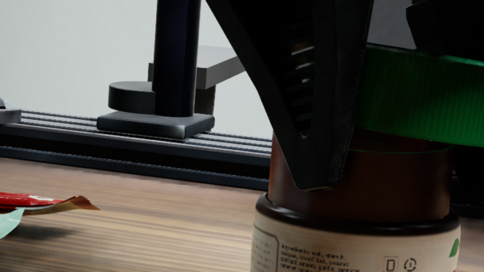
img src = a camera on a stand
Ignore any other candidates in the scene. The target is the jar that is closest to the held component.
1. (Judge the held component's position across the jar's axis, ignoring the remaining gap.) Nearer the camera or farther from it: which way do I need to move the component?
Farther from it.
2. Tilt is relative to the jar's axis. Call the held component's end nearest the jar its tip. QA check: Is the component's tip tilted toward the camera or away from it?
The tip is tilted 3.8° toward the camera.
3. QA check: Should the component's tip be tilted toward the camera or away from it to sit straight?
The tip should be tilted 3.8° away from the camera.
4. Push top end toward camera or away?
toward
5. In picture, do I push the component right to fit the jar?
No
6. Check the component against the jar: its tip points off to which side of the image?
Left
